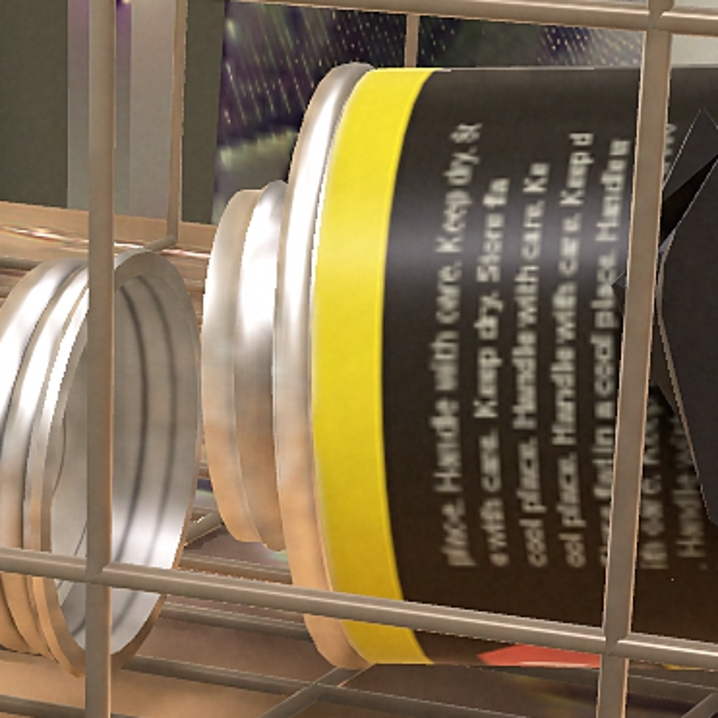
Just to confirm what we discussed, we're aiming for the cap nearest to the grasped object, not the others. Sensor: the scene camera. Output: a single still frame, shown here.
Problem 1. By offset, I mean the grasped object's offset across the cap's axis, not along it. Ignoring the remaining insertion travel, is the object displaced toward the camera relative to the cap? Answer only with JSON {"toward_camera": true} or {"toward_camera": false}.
{"toward_camera": false}

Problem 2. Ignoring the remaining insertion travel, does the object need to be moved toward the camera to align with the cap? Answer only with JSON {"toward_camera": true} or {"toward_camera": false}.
{"toward_camera": true}

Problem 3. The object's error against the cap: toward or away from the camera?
Away

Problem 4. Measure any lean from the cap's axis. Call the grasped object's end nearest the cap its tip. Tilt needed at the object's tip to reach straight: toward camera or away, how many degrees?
Away, 5°

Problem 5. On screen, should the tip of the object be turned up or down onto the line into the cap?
up

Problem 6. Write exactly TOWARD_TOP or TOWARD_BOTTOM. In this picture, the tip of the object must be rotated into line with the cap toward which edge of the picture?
TOWARD_TOP

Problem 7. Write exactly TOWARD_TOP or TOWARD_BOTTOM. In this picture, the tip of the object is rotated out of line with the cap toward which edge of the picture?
TOWARD_BOTTOM

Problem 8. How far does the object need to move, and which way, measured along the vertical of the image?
13 mm toward the bottom
